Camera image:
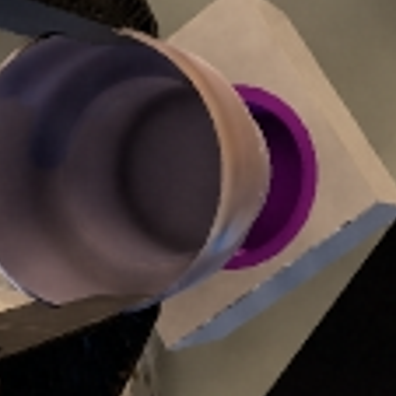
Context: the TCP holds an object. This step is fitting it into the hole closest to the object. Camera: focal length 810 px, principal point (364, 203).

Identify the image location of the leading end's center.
(194, 170)

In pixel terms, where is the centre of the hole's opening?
(230, 176)

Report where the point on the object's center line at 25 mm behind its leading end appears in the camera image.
(154, 170)

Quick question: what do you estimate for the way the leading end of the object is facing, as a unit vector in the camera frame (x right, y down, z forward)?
[0.20, -0.05, 0.98]

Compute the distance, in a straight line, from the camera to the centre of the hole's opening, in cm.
25.2 cm

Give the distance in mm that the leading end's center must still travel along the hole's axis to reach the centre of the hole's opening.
21.4 mm

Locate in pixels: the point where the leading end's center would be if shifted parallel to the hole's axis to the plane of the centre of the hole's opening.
(229, 176)

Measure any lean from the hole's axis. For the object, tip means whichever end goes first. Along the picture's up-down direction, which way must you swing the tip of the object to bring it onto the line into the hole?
Downward

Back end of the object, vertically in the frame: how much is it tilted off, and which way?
5°, down

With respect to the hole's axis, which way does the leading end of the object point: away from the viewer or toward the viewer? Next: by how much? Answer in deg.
7 degrees away

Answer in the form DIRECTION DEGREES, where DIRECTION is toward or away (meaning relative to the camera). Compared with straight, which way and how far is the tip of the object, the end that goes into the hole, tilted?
away 7
